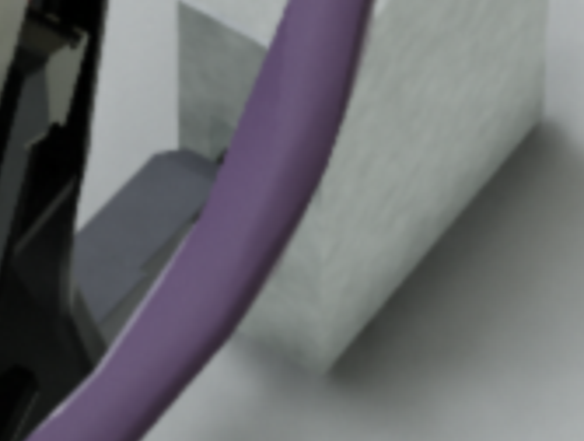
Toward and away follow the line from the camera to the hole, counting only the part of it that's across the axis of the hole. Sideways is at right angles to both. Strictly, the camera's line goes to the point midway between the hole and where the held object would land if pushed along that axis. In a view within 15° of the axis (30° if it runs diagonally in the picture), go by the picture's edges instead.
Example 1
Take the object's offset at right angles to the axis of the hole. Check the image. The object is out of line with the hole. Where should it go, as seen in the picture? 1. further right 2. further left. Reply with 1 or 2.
1
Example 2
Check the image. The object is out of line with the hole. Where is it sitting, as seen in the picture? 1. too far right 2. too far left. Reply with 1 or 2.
2
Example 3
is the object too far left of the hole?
yes
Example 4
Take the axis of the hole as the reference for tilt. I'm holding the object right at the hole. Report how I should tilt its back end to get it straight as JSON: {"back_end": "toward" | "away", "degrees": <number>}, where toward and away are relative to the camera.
{"back_end": "away", "degrees": 8}
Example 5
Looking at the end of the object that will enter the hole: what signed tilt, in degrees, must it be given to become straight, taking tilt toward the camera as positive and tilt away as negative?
8°
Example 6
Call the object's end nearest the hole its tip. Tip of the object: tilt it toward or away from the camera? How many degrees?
Toward, 8°
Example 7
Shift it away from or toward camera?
Toward
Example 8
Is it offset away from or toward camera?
Away
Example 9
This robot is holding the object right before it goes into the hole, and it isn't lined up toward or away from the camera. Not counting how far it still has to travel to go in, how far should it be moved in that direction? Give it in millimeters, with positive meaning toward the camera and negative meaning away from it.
+4.0 mm
